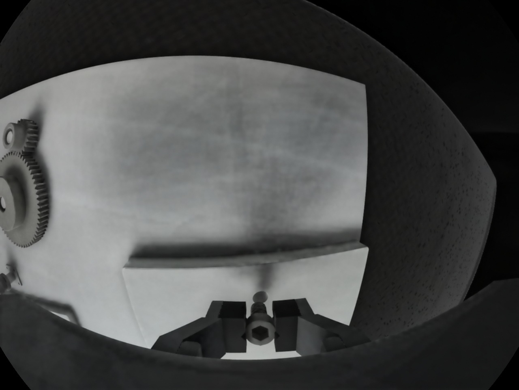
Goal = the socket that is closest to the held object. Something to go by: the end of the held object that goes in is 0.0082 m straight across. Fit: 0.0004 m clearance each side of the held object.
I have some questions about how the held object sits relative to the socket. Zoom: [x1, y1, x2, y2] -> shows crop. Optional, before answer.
[200, 280, 300, 380]
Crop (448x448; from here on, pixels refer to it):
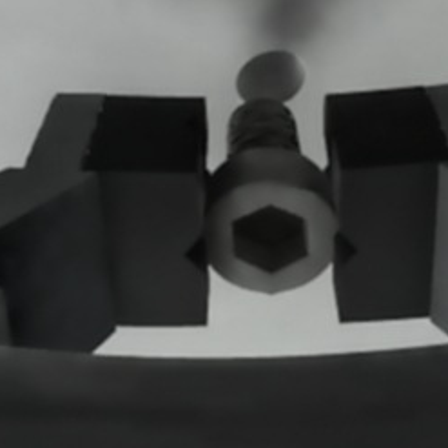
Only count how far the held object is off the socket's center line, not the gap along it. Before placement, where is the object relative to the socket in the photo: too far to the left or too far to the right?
It's too far to the left.
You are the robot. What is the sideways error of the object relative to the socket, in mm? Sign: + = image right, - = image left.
-3 mm
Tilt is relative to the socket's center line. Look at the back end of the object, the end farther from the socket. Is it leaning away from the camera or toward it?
Toward it
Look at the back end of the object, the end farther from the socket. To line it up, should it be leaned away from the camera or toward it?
Away
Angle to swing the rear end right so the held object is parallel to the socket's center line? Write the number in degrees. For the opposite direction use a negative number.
6
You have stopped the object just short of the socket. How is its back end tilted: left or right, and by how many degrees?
Left, 6°
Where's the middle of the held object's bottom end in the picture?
(261, 127)
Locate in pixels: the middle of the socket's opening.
(271, 79)
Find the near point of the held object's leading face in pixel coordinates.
(250, 97)
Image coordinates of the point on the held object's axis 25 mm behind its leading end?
(269, 223)
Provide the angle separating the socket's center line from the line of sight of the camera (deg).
40°
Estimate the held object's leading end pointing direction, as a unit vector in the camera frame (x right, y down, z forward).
[-0.03, 0.16, 0.99]
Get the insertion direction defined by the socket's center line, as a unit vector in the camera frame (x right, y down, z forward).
[-0.24, -0.15, 0.96]
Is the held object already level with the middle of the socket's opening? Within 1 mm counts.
No
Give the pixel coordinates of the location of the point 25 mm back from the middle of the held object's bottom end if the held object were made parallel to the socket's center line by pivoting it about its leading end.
(323, 276)
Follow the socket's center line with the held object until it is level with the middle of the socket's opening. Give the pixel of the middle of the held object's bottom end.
(244, 84)
